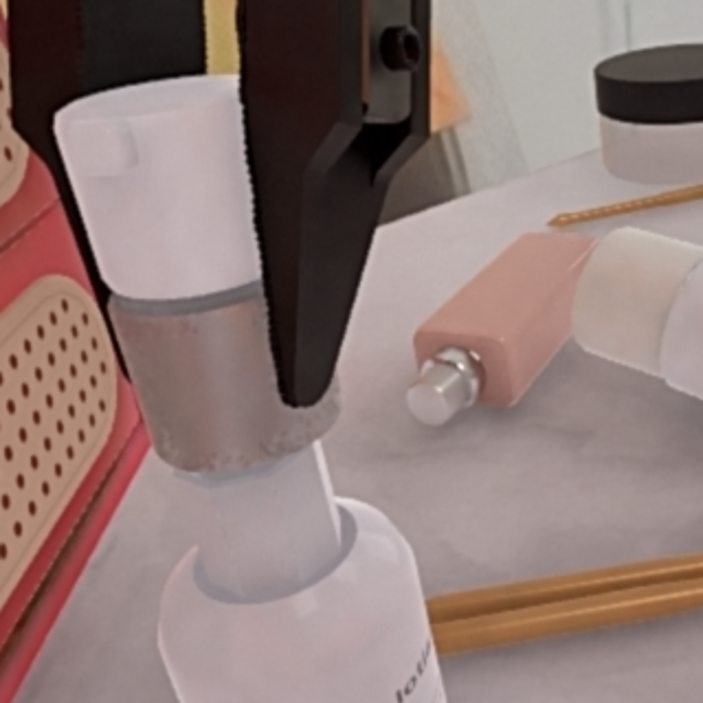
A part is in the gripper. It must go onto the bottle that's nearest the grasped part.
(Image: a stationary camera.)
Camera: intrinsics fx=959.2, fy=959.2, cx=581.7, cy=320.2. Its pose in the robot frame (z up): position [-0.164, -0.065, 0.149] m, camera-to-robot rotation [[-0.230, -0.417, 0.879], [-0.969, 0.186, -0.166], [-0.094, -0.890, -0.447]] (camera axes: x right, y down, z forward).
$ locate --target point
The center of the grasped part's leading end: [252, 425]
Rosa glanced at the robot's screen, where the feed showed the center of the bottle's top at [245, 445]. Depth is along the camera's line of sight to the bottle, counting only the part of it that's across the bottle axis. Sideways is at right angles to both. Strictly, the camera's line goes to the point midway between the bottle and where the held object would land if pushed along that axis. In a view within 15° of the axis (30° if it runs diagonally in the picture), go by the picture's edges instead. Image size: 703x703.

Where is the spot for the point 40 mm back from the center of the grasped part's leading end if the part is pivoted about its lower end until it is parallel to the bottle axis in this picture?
[168, 138]
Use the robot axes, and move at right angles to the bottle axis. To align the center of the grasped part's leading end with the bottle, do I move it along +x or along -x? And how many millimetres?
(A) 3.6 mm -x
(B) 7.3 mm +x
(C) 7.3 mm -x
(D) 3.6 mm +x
D
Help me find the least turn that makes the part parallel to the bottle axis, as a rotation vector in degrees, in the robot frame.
[0, -3, 0]
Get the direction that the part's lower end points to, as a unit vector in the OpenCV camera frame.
[0.10, 0.91, 0.41]
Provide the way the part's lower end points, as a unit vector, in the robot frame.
[-0.04, 0.01, -1.00]
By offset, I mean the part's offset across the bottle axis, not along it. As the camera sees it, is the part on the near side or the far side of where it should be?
the near side
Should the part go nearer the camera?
No
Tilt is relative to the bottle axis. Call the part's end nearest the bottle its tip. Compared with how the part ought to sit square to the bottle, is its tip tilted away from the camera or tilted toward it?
Toward it
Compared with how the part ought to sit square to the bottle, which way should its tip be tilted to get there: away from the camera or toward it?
Away from the camera
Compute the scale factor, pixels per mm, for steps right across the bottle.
7.6
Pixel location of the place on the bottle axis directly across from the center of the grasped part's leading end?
[236, 415]
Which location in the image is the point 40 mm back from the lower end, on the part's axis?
[172, 134]
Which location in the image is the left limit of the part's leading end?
[155, 453]
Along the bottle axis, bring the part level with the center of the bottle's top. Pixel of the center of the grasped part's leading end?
[261, 455]
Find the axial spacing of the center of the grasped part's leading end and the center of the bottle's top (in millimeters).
4.9 mm
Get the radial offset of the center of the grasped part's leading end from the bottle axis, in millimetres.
4.3 mm
